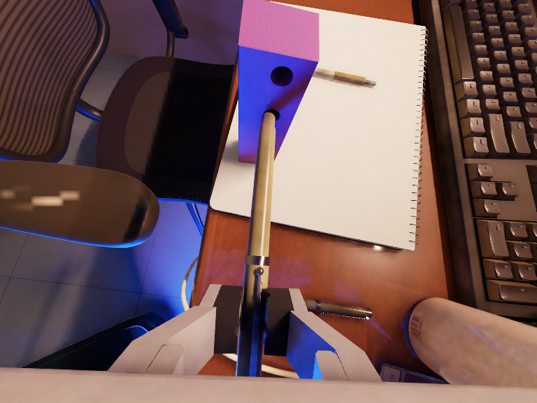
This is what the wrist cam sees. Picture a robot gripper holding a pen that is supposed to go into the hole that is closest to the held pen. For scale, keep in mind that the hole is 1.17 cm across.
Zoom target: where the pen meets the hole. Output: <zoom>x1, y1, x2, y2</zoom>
<zoom>230, 70, 330, 170</zoom>
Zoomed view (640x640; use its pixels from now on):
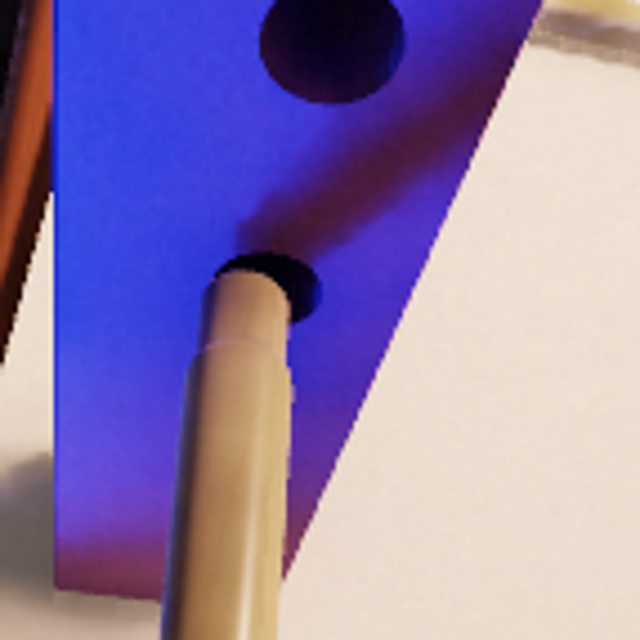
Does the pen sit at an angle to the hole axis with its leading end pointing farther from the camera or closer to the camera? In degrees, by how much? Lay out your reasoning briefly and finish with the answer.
Leading end at (244, 302)
30 mm back along its center line: (224, 559)
If it were straight, that would be at (225, 579)
The difference has a component of 17.3 px closer to the camera
At about 4.72 px/mm, that's 17.3 / 4.72 = 3.7 mm
Its rear end leans asin(3.7 / 30) = 7° that way, so its leading end points farther from the camera
=> farther, 7°
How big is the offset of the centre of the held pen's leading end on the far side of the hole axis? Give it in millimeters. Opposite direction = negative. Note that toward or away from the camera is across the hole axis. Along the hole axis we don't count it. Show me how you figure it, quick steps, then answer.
Leading end at (244, 302), hole at (266, 291)
Gap along the axis ≈ 4.5 mm
Pushed straight in, it lands at (246, 263)
Its miss has a component of 26.9 px closer to the camera
Scale that way ≈ 6.62 px/mm
Offset = 26.9 / 6.62 = 4.1 mm
=> -4.1
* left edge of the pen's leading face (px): (199, 299)
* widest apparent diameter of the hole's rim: 113 px
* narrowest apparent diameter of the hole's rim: 76 px
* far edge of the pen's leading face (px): (242, 335)
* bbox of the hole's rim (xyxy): [210, 252, 323, 328]
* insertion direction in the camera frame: [0.06, -0.97, 0.22]
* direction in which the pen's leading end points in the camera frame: [0.06, -0.94, 0.34]
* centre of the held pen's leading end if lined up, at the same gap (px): (264, 330)
